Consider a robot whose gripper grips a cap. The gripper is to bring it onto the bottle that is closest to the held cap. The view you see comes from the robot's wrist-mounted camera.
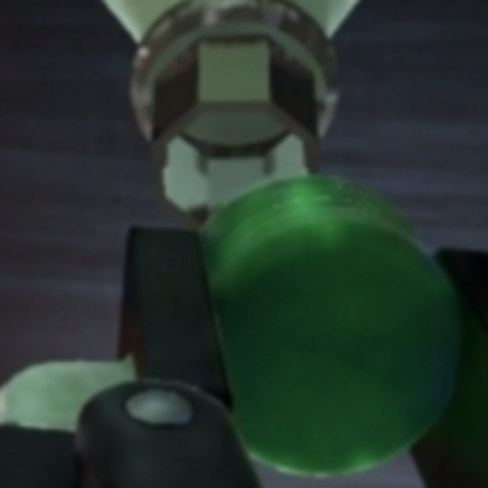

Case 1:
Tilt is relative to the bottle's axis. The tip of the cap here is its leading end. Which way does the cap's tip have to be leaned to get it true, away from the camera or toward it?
Toward
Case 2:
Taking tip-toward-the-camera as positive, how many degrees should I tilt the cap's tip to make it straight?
20 degrees
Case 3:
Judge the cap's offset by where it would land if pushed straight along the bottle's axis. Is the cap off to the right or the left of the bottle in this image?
The right
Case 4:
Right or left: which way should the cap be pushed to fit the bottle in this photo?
It should be pushed to the left.
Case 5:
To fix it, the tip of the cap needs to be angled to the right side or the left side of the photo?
It needs to be angled to the right side.
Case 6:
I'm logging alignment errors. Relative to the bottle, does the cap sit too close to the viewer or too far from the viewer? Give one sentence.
It sits too close to the viewer.
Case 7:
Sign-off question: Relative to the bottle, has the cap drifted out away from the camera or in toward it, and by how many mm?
In toward the camera, 2.6 mm
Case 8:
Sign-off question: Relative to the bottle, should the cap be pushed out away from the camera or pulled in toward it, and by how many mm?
Out away from the camera, 2.6 mm
